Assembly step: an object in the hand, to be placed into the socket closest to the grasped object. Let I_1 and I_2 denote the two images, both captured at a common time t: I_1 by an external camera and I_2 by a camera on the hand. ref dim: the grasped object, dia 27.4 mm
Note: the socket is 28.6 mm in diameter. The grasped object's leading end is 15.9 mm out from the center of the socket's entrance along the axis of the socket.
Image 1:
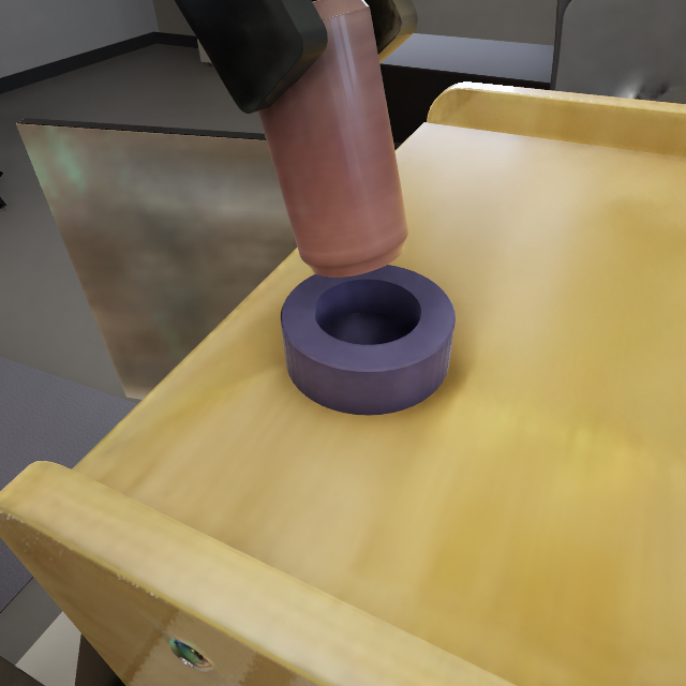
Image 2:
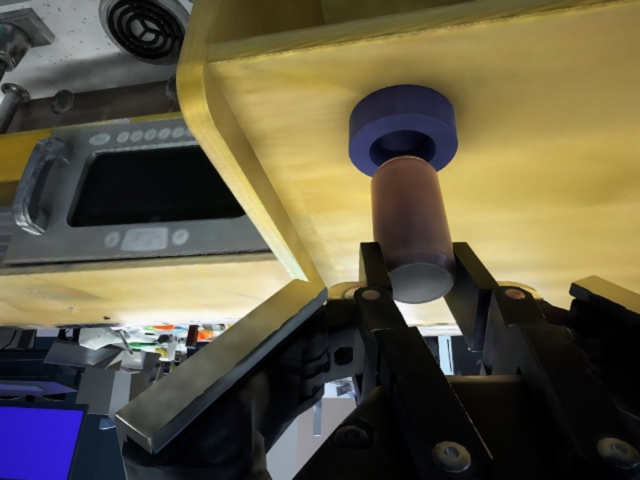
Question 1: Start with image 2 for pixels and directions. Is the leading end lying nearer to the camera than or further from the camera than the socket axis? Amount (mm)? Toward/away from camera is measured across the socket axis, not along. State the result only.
3.0 mm nearer

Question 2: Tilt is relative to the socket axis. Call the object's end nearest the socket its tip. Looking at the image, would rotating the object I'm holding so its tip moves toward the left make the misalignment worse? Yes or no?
Yes

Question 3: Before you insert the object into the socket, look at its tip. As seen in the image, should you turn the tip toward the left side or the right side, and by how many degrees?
The right side, 3 degrees

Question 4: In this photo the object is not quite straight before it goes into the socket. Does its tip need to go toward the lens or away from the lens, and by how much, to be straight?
Toward the lens, 15°

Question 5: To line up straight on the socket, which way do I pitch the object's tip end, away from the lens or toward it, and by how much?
Toward the lens, 15°
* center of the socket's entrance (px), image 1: (367, 309)
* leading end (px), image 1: (357, 255)
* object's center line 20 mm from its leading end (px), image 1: (338, 176)
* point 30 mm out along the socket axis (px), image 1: (368, 206)
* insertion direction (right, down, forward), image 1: [0.02, 0.75, 0.66]
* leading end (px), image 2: (403, 178)
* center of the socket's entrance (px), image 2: (402, 152)
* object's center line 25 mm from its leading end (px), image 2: (409, 221)
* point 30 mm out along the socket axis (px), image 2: (405, 211)
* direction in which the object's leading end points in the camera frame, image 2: [0.04, -0.74, 0.67]
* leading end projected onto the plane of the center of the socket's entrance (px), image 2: (402, 147)
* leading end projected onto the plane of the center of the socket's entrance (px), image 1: (357, 306)

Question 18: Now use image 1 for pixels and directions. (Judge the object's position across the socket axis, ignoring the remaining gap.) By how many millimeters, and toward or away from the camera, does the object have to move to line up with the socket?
1.3 mm toward the camera.
